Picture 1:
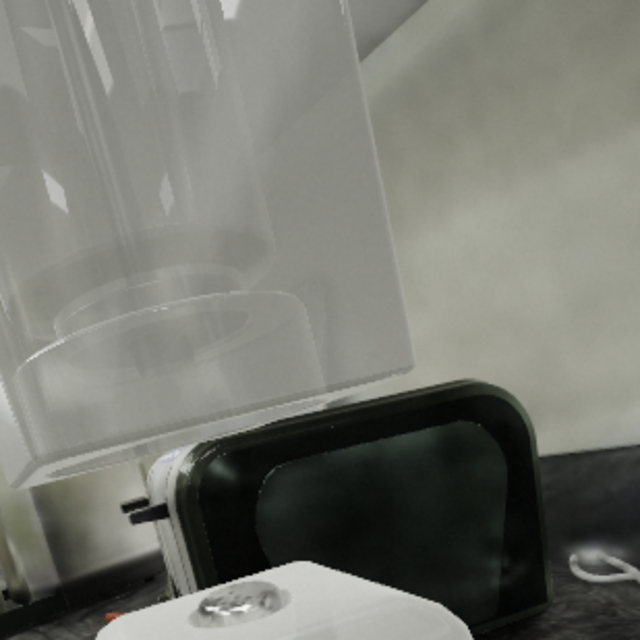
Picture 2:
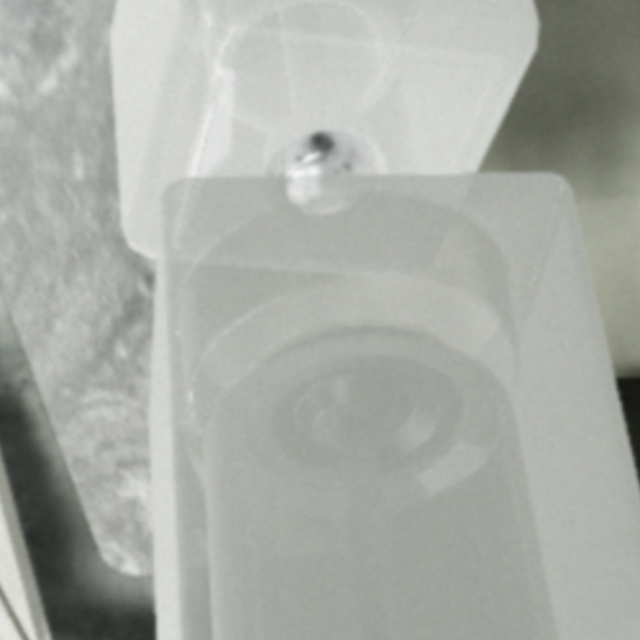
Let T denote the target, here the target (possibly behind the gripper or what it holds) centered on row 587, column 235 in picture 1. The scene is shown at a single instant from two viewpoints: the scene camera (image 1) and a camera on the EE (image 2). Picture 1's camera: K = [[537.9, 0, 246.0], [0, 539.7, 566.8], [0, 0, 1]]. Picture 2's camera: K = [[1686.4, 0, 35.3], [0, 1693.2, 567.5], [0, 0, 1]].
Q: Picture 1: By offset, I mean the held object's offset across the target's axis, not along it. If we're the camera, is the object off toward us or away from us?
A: away from us

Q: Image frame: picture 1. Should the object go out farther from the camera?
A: No

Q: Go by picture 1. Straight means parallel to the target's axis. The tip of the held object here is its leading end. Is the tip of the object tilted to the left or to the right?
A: The tip is tilted to the right.

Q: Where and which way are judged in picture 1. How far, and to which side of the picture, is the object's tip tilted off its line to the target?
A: 2° to the right

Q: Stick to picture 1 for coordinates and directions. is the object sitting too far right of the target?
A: no

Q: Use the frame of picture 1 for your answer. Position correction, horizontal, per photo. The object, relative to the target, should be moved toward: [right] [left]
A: Right

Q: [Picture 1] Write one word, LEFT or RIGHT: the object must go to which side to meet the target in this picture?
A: RIGHT
